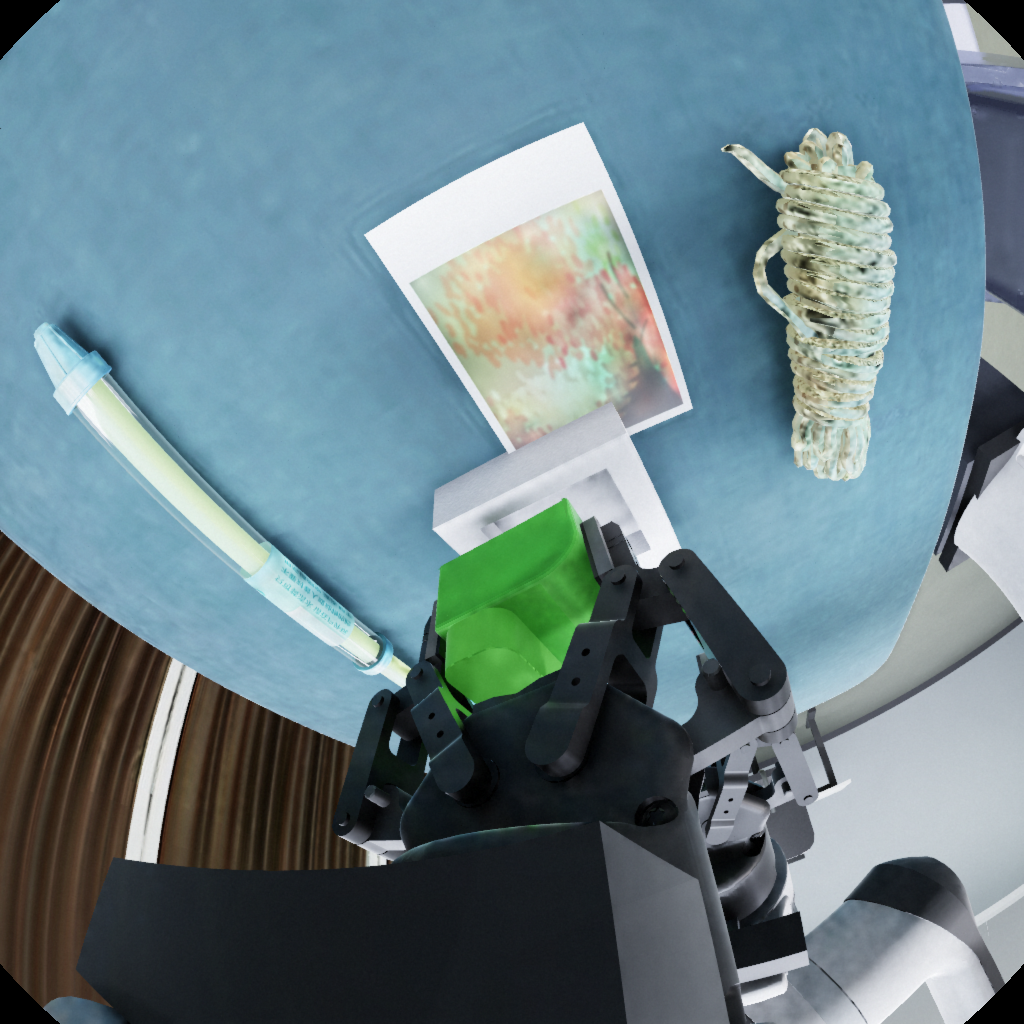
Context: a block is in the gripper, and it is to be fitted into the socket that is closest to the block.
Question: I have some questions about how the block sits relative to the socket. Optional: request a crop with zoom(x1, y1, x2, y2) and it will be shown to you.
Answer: zoom(270, 380, 720, 830)
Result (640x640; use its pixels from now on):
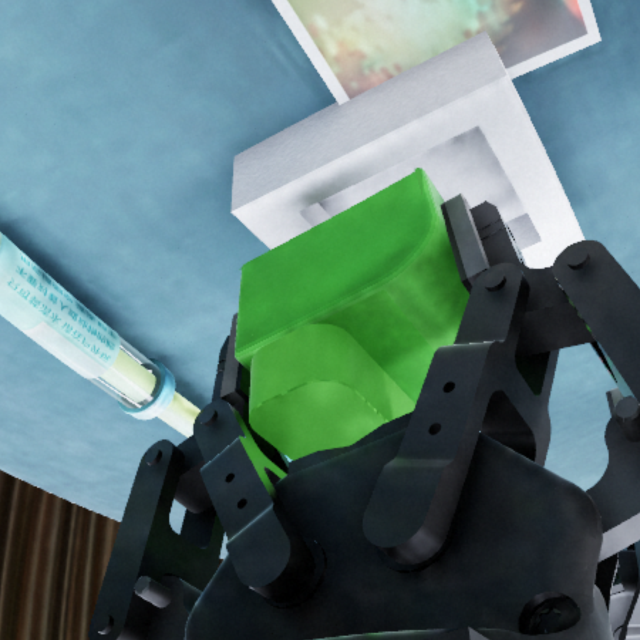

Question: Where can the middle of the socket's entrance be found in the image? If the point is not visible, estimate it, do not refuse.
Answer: (428, 227)

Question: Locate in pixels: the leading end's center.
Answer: (380, 285)

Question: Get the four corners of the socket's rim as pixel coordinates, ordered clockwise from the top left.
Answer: (297, 212), (478, 125), (542, 240), (389, 306)

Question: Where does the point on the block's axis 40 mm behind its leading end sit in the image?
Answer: (396, 382)

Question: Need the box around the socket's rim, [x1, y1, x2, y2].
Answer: [297, 125, 542, 306]

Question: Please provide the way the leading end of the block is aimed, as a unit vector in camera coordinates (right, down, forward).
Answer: [-0.06, -0.53, 0.84]

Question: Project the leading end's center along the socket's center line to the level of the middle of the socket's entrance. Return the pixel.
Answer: (371, 221)

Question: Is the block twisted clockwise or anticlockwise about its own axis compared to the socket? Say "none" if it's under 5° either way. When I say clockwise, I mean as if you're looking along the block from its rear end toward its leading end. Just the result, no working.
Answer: none

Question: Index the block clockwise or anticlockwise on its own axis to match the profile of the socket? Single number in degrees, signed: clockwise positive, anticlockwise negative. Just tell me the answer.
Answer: 1

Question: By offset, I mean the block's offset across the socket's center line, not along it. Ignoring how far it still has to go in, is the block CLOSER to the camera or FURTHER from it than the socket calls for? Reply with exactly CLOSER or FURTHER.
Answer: CLOSER

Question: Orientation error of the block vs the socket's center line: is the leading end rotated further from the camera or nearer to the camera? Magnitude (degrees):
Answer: further, 11°

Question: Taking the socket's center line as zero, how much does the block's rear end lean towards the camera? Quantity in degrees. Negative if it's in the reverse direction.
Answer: 11

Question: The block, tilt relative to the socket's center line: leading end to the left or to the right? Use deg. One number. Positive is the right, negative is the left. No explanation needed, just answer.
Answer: -1
